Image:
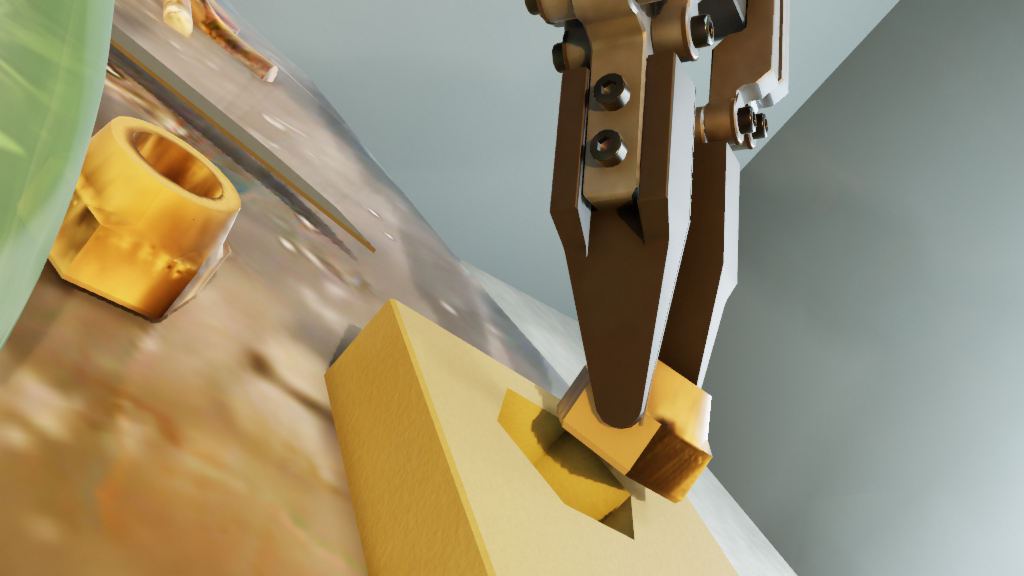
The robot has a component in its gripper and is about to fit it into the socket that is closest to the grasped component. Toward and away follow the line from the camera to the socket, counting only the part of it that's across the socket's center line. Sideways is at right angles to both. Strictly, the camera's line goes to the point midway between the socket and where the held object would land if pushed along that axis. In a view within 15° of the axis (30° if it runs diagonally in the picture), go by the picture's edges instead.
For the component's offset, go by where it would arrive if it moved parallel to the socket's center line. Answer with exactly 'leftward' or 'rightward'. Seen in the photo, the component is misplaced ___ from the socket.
rightward
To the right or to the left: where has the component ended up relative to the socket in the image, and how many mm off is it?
To the right, 5.0 mm
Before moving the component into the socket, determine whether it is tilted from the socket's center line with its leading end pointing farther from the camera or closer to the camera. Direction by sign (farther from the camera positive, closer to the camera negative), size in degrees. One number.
-9
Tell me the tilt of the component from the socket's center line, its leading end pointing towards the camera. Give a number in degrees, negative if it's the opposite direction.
+9
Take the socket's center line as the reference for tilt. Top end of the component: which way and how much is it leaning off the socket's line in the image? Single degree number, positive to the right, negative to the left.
-9°
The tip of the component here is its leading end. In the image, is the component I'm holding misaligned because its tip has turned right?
Yes
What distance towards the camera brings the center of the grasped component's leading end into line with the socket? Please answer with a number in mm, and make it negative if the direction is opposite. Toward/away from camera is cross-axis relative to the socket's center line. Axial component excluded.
+9.3
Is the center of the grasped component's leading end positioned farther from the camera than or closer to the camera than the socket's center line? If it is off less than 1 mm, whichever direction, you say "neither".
Farther
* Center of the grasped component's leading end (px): (613, 456)
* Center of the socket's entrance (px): (567, 459)
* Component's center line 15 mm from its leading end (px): (662, 385)
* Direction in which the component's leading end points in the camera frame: [-0.57, 0.82, 0.02]
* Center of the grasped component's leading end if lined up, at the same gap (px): (581, 445)
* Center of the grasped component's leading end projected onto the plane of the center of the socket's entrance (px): (600, 469)
